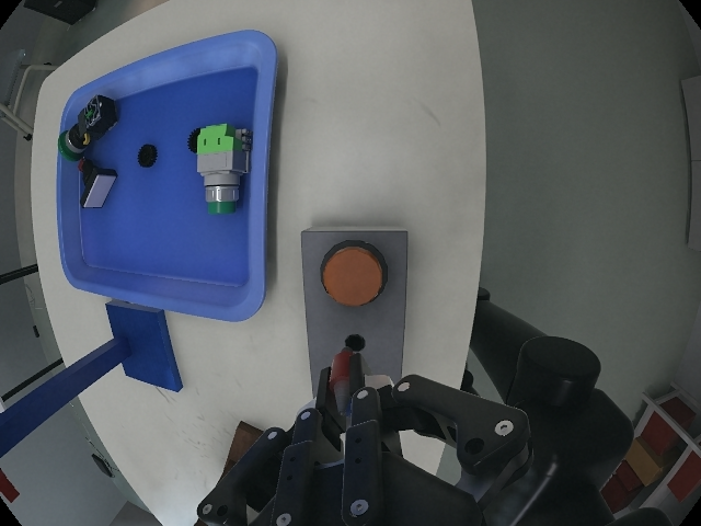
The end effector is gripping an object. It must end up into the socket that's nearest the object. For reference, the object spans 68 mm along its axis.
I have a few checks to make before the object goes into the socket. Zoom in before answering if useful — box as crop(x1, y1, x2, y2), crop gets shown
crop(300, 280, 410, 390)
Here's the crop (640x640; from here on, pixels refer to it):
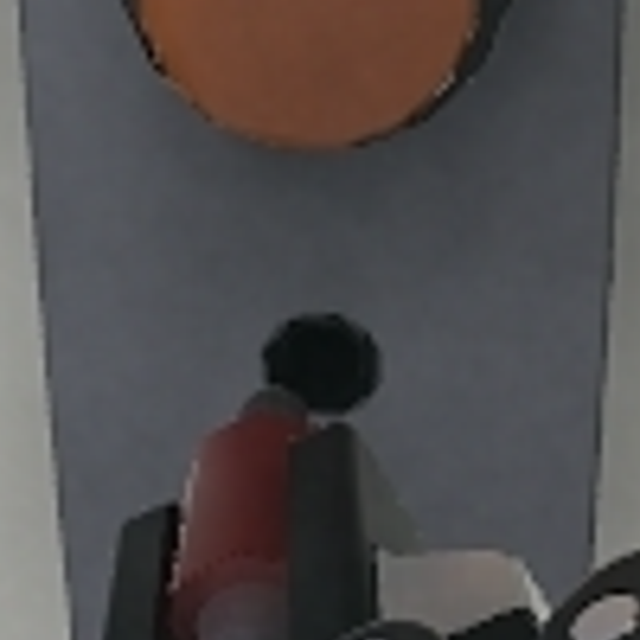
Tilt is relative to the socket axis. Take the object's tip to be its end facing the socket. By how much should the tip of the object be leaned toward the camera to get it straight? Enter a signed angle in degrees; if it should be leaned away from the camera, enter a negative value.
3°
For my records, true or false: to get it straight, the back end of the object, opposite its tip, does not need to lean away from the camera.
False
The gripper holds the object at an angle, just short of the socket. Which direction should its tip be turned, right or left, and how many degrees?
Right, 3 degrees
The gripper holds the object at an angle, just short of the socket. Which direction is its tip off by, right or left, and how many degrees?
Left, 3 degrees
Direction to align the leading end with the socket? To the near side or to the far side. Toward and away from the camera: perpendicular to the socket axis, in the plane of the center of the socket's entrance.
far side
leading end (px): (275, 403)
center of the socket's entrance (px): (321, 366)
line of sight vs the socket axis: 29°
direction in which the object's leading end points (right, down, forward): [0.03, -0.17, 0.98]
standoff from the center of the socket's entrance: 14.9 mm
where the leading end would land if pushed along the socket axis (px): (287, 343)
